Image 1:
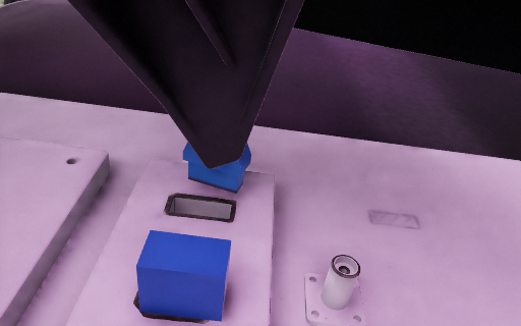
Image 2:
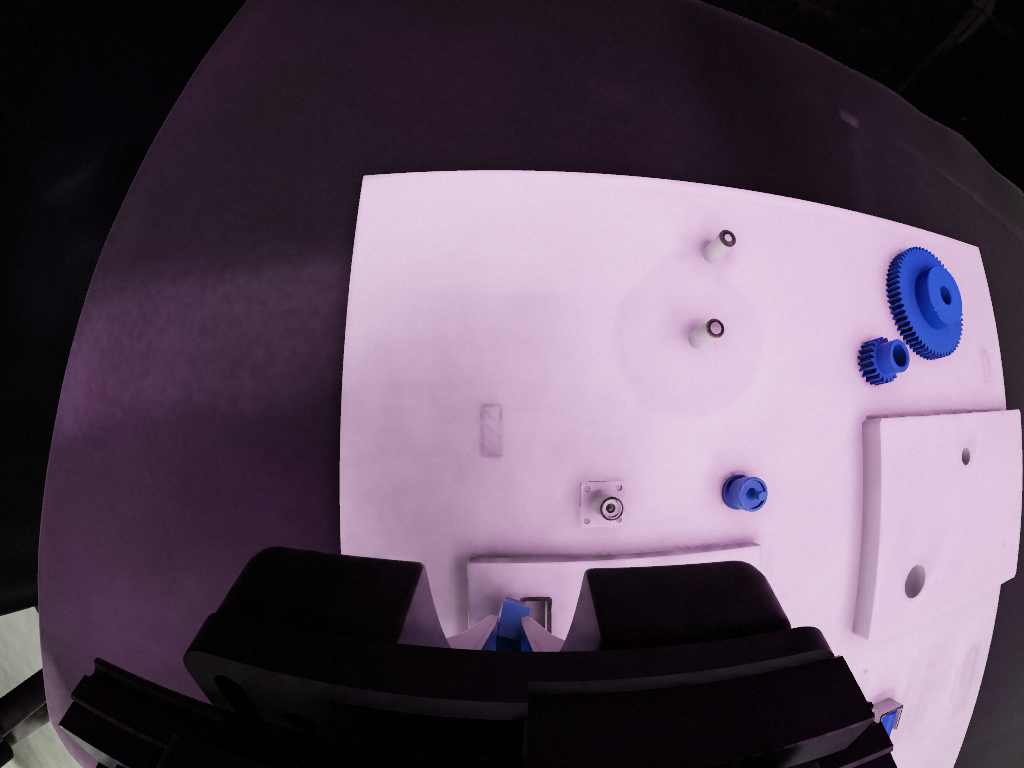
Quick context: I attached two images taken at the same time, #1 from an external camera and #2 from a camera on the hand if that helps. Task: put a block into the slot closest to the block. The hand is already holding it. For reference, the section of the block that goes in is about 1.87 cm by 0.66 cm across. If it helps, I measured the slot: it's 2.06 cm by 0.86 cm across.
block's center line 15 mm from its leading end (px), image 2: [507, 637]
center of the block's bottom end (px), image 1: [215, 181]
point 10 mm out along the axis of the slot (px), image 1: [202, 184]
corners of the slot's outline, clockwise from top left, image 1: [173, 195], [232, 202], [229, 219], [168, 211]
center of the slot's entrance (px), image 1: [201, 207]
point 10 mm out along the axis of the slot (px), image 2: [537, 636]
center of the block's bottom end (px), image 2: [508, 622]
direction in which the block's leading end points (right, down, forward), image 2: [0.00, 0.14, 0.99]
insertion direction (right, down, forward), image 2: [-0.02, 0.14, 0.99]
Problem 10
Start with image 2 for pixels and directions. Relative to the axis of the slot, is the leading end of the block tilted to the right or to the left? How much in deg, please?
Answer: 1° right
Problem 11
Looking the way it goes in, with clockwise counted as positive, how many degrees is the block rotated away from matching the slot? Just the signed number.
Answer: +16
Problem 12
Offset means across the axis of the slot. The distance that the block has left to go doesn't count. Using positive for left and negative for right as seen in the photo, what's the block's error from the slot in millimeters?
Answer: +9.7 mm
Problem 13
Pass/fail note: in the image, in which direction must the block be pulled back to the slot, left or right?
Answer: Right
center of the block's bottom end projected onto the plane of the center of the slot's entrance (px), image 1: [215, 189]
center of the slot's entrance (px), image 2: [535, 626]
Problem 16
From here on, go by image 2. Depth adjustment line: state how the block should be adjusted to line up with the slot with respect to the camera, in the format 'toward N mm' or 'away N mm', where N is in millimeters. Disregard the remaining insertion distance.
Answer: away 4.4 mm
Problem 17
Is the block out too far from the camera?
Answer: No
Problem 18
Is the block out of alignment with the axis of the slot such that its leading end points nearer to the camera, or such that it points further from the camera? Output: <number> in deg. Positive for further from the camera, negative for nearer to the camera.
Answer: 0
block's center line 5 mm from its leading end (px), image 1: [216, 170]
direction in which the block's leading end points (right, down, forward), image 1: [-0.11, 0.83, 0.55]
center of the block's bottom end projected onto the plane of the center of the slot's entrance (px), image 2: [508, 618]
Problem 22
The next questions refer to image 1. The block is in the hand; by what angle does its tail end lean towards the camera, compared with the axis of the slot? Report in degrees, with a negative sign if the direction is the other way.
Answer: -1
